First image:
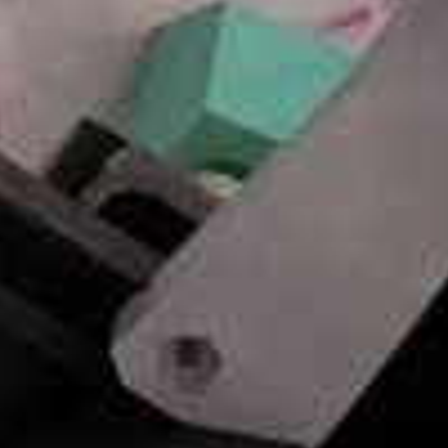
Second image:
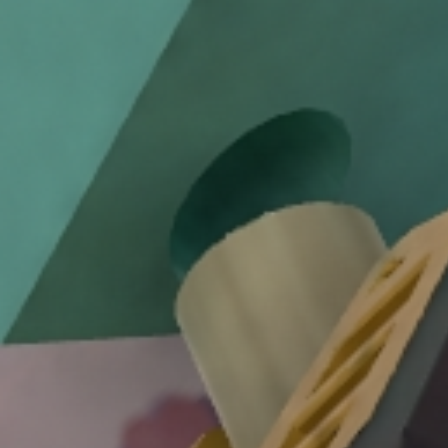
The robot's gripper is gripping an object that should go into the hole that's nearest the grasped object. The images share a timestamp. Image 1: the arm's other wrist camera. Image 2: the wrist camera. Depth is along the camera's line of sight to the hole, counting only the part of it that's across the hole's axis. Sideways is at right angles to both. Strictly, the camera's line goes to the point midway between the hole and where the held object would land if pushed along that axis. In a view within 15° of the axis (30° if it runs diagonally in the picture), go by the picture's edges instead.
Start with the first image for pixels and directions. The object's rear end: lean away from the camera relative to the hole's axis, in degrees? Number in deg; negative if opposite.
-12

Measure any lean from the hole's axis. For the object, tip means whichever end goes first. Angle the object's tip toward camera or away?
toward

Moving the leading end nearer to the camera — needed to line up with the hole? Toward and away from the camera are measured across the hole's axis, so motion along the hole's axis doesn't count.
no

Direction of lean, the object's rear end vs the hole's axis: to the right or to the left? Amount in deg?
left, 9 degrees

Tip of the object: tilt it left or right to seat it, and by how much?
Left by 9°
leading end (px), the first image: (215, 204)
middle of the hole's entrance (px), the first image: (226, 187)
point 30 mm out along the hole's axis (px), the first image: (206, 316)
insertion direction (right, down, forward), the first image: [0.18, -0.80, 0.57]
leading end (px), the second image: (276, 269)
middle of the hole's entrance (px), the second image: (262, 200)
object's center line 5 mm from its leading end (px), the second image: (298, 316)
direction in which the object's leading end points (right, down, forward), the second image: [-0.41, -0.68, 0.60]
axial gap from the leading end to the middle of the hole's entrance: 6.4 mm
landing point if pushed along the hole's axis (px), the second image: (233, 224)
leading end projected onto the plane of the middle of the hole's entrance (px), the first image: (219, 179)
